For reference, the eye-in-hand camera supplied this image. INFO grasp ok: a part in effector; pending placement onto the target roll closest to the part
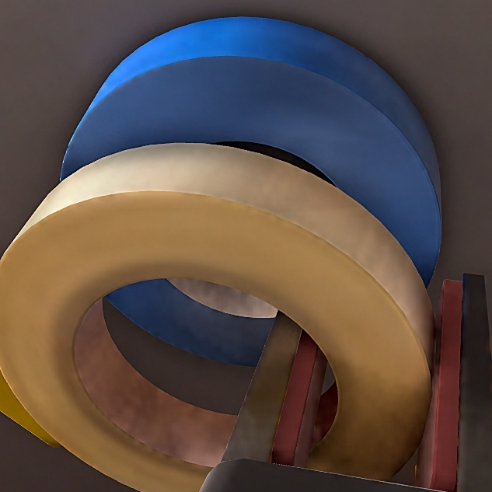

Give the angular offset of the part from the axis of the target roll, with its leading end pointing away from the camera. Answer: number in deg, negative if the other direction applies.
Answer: 1
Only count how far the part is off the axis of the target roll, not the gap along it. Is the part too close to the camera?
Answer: No.
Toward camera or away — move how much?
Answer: 5.0 mm toward the camera.
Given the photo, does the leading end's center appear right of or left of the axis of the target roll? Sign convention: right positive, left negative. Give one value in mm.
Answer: -0.2
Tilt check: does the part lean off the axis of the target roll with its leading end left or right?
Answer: Right
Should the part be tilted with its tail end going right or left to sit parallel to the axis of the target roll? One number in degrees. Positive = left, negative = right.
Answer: -4
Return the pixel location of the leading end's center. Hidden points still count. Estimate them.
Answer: (223, 330)
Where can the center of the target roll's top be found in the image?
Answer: (248, 238)
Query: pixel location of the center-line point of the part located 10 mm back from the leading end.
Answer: (209, 371)
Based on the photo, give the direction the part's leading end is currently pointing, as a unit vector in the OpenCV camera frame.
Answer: [0.17, -0.67, 0.72]
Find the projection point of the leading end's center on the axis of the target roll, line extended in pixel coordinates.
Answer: (229, 311)
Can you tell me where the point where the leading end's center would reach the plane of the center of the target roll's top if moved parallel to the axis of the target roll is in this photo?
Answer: (241, 258)
